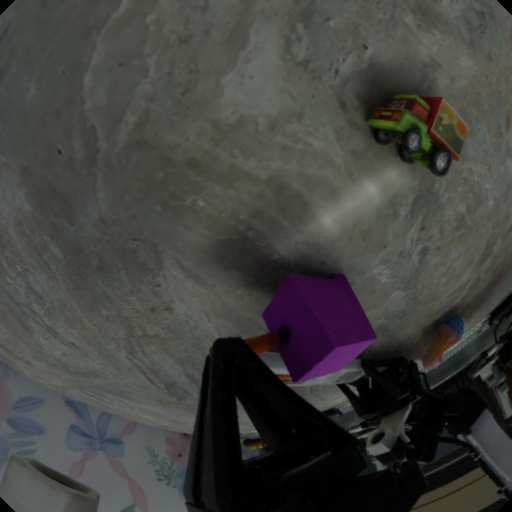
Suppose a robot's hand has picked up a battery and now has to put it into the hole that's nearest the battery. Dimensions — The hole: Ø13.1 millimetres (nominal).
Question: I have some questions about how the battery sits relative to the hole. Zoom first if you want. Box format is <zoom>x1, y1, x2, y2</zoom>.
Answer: <zoom>190, 300, 290, 400</zoom>
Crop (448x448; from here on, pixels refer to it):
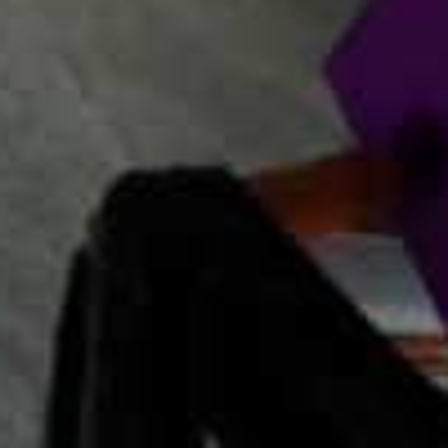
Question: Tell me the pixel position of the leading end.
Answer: (379, 178)
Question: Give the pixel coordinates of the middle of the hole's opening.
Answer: (421, 157)
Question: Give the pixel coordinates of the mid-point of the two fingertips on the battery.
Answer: (143, 228)
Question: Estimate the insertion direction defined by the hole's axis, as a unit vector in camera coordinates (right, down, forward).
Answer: [0.83, 0.15, 0.54]
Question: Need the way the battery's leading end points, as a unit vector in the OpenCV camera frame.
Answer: [0.77, 0.01, 0.64]
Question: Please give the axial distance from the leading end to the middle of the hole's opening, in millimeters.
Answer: 2.0
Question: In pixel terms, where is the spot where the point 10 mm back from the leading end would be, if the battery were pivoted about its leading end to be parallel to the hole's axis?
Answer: (319, 182)
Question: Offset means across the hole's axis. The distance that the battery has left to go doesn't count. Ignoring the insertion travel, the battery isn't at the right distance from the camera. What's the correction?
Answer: Bring it closer to the camera.
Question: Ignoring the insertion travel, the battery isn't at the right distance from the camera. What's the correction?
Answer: Bring it closer to the camera.
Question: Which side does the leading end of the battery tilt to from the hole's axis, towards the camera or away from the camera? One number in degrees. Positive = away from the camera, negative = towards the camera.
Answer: +4
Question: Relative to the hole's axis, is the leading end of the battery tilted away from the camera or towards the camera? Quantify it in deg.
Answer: 4° away
